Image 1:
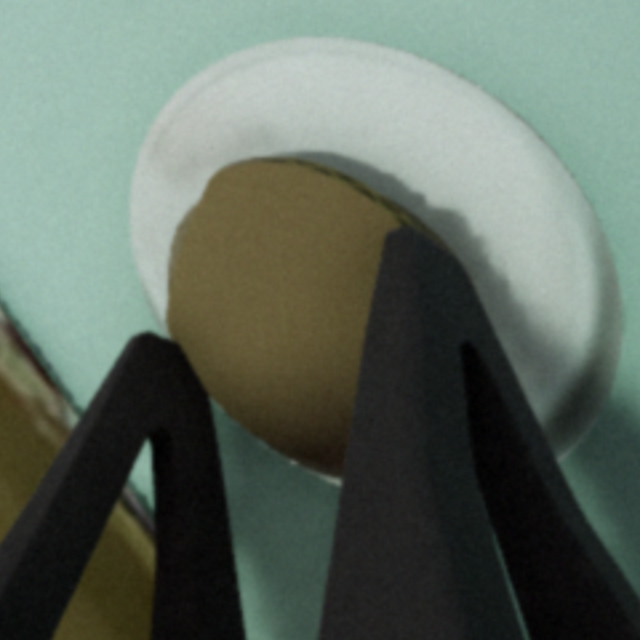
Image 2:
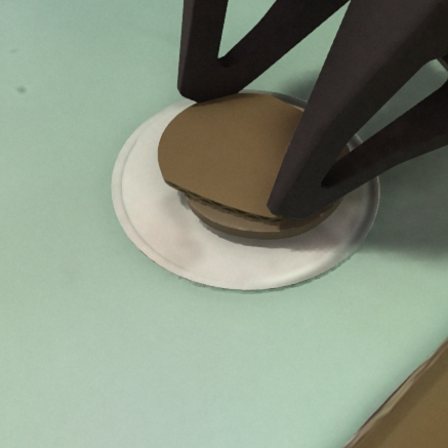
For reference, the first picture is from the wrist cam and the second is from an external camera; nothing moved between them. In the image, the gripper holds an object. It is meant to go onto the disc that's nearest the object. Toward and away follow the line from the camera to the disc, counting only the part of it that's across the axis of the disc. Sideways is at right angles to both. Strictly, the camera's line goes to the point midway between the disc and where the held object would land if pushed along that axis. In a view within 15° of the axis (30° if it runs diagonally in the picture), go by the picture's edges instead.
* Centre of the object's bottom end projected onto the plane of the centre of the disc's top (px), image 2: (252, 159)
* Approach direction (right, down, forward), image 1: [0.46, -0.33, 0.82]
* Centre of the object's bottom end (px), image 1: (302, 314)
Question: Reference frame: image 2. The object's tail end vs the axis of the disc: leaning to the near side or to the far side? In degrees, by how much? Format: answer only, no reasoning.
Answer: 1° to the near side
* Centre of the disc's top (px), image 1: (310, 334)
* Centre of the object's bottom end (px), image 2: (252, 156)
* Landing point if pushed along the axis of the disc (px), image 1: (306, 309)
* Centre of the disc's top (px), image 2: (267, 159)
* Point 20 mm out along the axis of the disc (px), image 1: (247, 410)
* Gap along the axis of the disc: 1.5 mm
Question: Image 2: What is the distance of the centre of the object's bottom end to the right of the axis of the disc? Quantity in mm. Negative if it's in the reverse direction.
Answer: -4.6
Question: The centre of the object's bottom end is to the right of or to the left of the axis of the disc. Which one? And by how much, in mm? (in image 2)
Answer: 4.6 mm left
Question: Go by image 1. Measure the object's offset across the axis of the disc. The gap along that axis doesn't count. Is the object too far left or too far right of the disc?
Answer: left
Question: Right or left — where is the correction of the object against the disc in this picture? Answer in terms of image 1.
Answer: Right
